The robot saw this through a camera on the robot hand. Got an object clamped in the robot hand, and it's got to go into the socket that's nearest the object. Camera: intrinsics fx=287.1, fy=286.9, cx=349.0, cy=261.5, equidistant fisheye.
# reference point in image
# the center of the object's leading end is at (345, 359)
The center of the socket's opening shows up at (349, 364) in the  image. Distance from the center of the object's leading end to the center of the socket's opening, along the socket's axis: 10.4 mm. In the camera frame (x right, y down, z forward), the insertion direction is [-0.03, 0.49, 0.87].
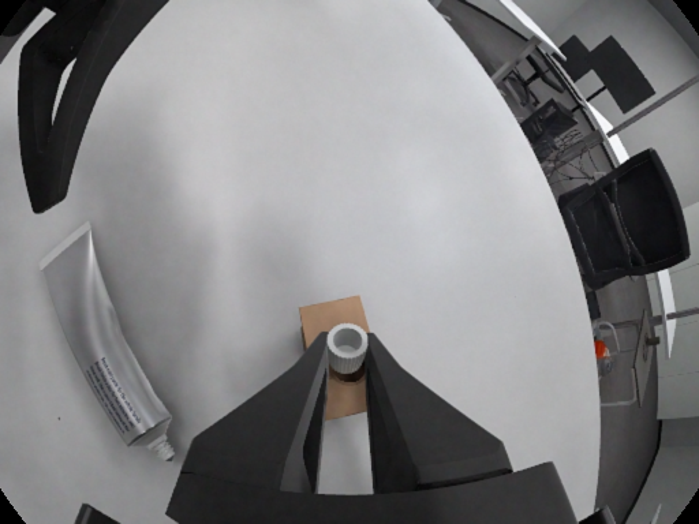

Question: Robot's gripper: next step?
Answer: Tilt the object's rear end 2° left and 18° down in the image, pivoting on its leading end. Shift the object 2 mm right and 1 mm down in the image. Then slide it straight in.
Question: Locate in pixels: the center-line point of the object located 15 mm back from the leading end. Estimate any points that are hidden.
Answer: (347, 341)
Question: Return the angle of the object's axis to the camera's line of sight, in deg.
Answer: 28°
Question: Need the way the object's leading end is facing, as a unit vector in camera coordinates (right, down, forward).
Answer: [-0.07, 0.73, 0.68]
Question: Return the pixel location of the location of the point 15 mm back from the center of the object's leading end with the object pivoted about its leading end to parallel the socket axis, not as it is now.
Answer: (346, 352)
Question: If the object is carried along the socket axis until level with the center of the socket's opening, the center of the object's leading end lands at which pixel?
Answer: (344, 363)
